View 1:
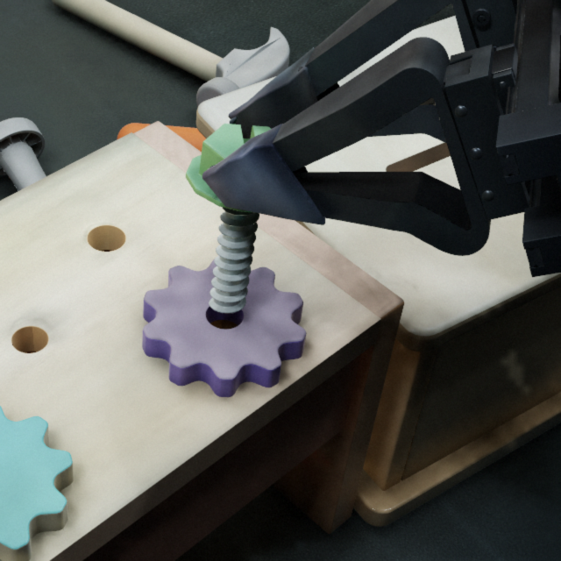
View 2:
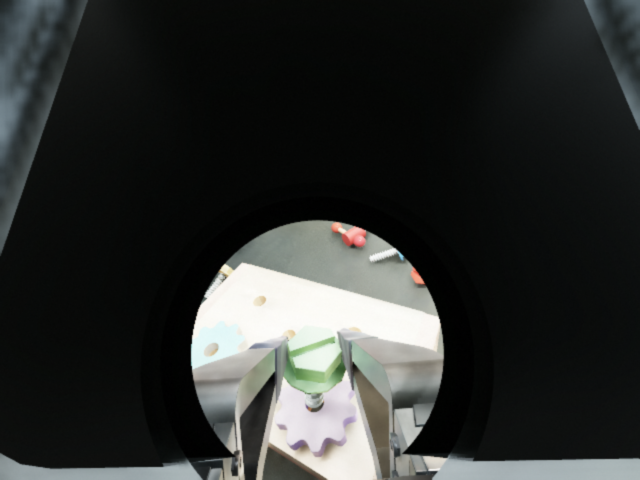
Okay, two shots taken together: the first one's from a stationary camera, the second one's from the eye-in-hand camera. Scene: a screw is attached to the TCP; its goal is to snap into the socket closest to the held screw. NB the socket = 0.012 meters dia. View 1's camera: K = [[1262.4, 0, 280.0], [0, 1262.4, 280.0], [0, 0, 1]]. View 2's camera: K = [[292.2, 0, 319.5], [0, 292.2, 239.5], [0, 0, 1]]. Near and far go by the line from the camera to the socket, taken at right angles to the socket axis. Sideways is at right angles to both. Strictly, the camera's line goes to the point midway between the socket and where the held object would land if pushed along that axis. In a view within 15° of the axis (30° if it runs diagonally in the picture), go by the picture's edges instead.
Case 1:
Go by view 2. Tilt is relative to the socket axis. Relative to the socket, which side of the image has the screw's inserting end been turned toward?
Left

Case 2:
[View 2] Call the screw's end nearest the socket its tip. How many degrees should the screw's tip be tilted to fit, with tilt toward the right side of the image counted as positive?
10°
